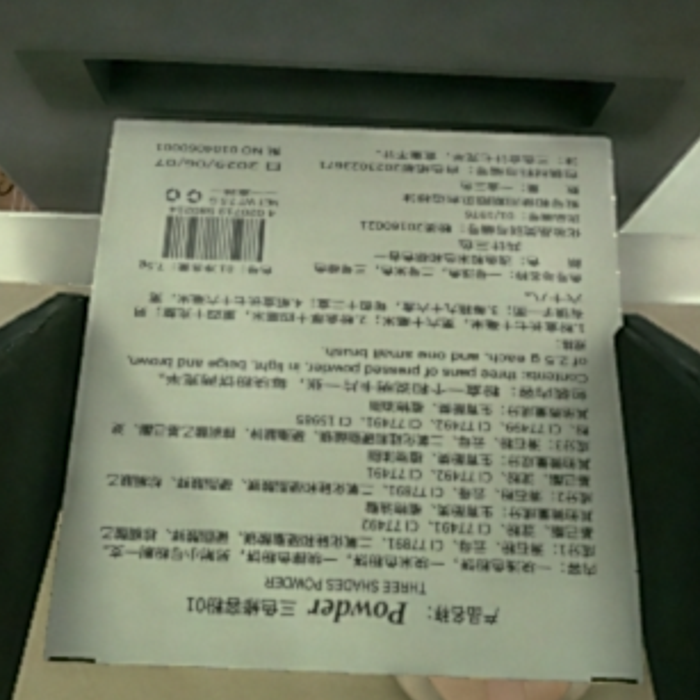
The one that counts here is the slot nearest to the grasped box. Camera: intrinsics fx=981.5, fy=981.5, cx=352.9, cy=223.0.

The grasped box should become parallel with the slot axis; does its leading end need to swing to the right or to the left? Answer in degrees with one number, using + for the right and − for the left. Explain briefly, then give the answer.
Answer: Leading end at [361, 147]
50 mm back along its center line: [350, 462]
If it were straight, that would be at [348, 463]
The difference has a component of 2.2 px to the right
At about 6.9 px/mm, that's 2.2 / 6.9 = 0.3 mm
Its rear end leans asin(0.3 / 50) = 0° that way
Answer: 0
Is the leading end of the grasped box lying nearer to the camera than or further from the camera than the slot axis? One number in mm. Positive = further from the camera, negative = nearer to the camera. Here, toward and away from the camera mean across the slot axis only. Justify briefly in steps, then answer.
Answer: Leading end at [361, 147], slot at [349, 94]
Gap along the axis ≈ 4.1 mm
Pushed straight in, it lands at [362, 124]
Its miss has a component of 29.3 px further from the camera
Scale that way ≈ 2.72 px/mm
Offset = 29.3 / 2.72 = 10.8 mm
Answer: +10.8
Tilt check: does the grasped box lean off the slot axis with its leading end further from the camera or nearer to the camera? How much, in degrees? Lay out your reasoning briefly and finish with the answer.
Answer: If it were straight, the grasped box would be seen about 67° from end-on
It's seen about 65° from end-on
Its rear end leans 67 - 65 = 2° nearer to the camera, so its leading end points further from the camera
Answer: Further, 2 degrees
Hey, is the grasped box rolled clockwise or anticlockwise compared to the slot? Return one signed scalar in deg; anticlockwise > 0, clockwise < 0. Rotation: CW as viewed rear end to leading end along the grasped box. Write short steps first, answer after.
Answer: Across its leading end, its midline runs from [123, 138] to [600, 156]
Matched to the slot, that would run from [123, 137] to [600, 156]
So it's rolled about 0°
Answer: 0
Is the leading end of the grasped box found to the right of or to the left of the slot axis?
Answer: Right
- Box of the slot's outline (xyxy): [80, 57, 618, 127]
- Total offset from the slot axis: 11.0 mm
